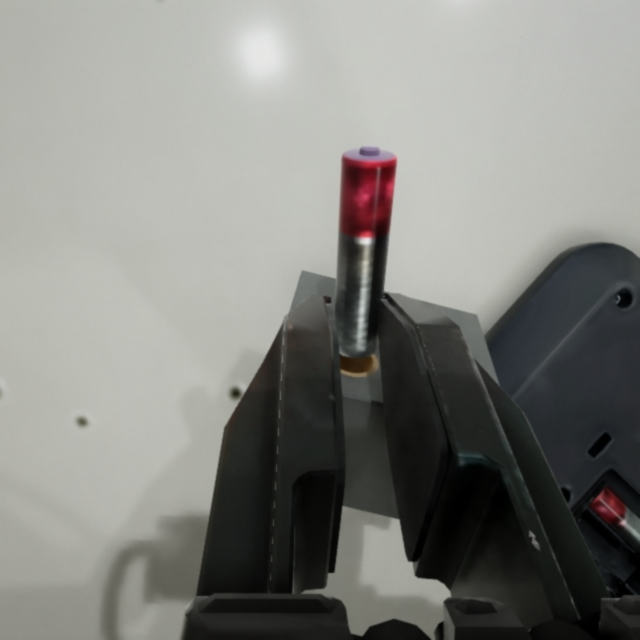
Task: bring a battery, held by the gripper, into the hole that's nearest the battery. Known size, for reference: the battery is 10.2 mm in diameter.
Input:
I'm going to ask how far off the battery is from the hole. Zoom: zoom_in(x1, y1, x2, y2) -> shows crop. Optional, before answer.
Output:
zoom_in(220, 200, 500, 480)
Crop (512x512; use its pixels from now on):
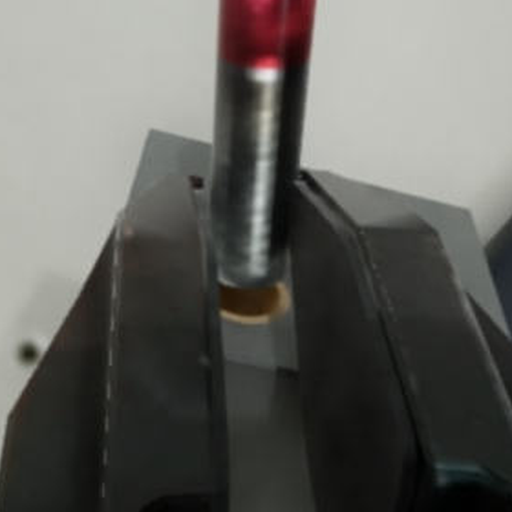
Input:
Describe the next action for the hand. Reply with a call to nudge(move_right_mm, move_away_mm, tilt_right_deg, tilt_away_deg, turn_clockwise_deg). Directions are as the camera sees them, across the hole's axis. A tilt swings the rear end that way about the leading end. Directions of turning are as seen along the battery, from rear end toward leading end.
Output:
nudge(-0.4, 1.6, 12, 2, 0)
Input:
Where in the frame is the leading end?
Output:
(247, 269)
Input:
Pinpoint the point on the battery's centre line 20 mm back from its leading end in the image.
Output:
(258, 125)
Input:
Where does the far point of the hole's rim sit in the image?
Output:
(246, 264)
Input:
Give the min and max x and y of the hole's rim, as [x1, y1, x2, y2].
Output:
[195, 261, 280, 316]
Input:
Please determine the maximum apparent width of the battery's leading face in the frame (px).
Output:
82
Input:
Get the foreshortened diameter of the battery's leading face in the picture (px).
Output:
47
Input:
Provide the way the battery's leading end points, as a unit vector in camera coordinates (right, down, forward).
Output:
[-0.02, 0.85, 0.53]
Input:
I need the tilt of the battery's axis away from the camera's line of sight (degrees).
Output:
55.0
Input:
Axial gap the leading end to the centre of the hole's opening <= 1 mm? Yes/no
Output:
No
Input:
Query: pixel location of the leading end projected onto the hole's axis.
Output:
(247, 261)
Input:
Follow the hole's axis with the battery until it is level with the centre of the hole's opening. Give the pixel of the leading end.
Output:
(238, 295)
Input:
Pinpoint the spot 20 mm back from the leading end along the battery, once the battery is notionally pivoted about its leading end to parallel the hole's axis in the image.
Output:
(293, 131)
